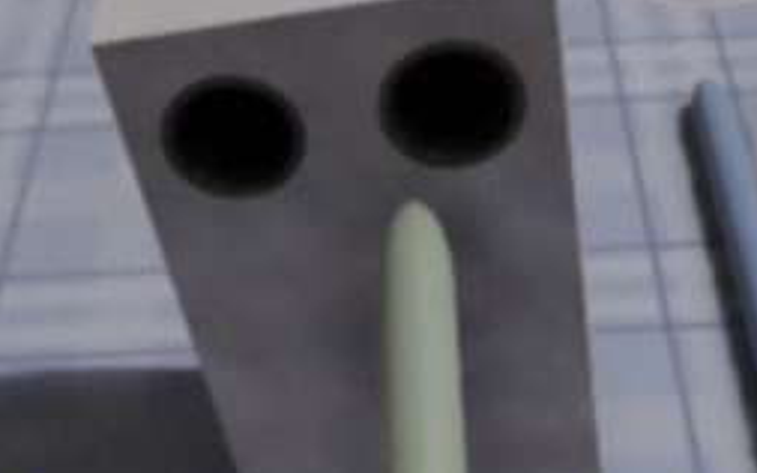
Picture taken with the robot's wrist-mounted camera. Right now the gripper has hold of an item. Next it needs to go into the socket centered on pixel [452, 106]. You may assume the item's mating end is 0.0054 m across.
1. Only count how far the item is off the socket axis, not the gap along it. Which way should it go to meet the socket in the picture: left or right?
Right

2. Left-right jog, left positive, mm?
-3.1 mm

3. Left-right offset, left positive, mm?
3.1 mm

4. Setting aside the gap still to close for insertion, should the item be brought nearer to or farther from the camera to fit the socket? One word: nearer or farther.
nearer

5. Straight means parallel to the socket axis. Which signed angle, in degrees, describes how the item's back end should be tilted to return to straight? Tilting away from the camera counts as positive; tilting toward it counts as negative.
-14°

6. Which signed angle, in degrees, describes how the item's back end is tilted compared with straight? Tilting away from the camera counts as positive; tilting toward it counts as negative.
+14°
